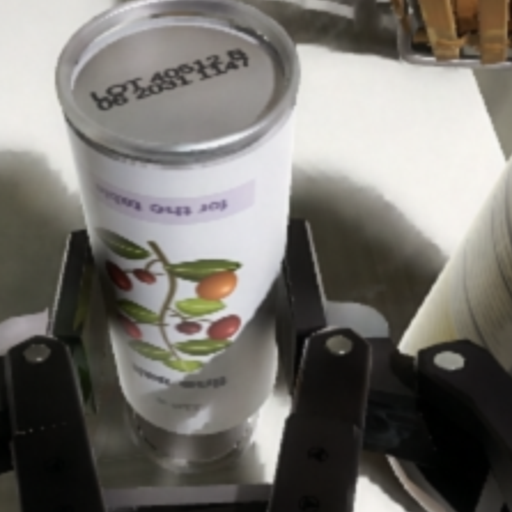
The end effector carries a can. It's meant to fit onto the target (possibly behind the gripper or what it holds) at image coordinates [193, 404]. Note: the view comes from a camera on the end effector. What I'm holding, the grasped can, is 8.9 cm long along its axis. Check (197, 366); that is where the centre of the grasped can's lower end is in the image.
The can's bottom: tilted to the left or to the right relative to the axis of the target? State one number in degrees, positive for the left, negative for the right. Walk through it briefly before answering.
Bottom at (197, 366)
50 mm back along its center line: (188, 231)
If it were straight, that would be at (211, 262)
The difference has a component of 26.6 px to the left
At about 4.9 px/mm, that's 26.6 / 4.9 = 5.4 mm
Its upper end leans asin(5.4 / 50) = 6° that way, so its bottom points to the right
Final answer: -6
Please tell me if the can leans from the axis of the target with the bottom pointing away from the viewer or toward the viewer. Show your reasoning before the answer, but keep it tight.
If it were straight, the can would be seen about 25° from end-on
It's seen about 34° from end-on
Its upper end leans 34 - 25 = 9° away from the viewer, so its bottom points toward the viewer
Final answer: toward
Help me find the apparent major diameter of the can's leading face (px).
157 px
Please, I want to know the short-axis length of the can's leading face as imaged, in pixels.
130 px
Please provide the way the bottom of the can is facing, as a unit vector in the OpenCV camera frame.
[0.01, 0.54, 0.84]
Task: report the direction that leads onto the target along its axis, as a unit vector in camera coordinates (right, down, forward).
[-0.09, 0.40, 0.91]
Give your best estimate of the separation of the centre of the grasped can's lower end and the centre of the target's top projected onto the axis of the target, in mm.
27.5 mm
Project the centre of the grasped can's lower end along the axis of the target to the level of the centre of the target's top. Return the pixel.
(192, 406)
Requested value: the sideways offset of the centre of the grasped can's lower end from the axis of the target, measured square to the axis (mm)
0.5 mm
